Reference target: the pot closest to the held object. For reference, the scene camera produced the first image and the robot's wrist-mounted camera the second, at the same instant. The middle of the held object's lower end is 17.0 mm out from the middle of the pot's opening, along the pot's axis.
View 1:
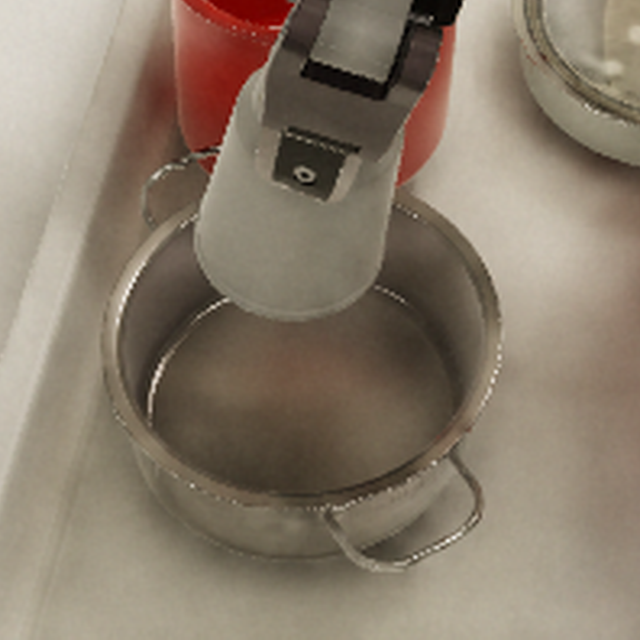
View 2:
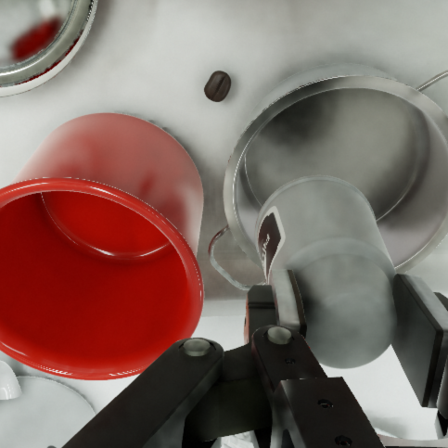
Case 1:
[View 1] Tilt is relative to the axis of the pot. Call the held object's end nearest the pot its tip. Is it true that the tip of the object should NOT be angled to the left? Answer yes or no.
yes
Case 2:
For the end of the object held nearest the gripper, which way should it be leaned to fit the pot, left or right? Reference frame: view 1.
left
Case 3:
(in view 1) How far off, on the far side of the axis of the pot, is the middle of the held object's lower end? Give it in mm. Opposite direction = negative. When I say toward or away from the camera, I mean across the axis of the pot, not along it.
14
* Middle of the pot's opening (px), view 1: (305, 326)
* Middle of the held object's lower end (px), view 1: (289, 238)
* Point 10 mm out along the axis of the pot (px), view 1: (306, 302)
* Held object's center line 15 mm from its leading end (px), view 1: (299, 204)
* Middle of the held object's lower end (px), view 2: (314, 232)
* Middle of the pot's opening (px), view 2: (343, 196)
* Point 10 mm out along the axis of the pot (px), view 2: (347, 208)
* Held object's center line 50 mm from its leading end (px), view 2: (336, 296)
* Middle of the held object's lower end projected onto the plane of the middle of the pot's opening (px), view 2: (310, 211)
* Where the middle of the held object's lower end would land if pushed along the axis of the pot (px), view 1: (289, 278)
